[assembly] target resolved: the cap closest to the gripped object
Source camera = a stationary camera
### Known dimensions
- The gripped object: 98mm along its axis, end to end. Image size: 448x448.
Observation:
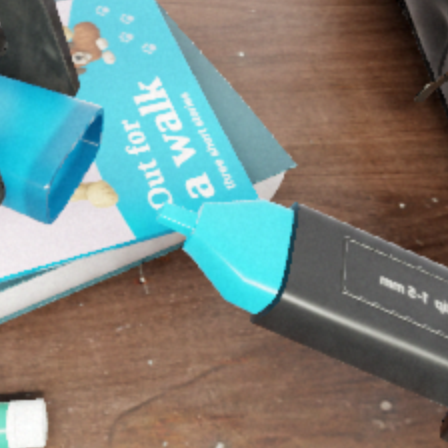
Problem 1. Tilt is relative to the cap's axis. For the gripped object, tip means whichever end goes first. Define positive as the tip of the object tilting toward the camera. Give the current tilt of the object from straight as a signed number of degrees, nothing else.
5

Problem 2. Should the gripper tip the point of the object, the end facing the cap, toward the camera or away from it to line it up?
Away from it

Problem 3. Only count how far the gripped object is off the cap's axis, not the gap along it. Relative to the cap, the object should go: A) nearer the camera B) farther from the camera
A

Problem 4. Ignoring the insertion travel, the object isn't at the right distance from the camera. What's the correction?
Bring it closer to the camera.

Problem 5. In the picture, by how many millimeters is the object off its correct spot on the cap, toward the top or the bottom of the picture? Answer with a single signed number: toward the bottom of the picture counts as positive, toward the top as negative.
+2.6 mm

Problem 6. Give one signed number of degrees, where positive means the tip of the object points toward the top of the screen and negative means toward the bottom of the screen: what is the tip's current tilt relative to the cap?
3
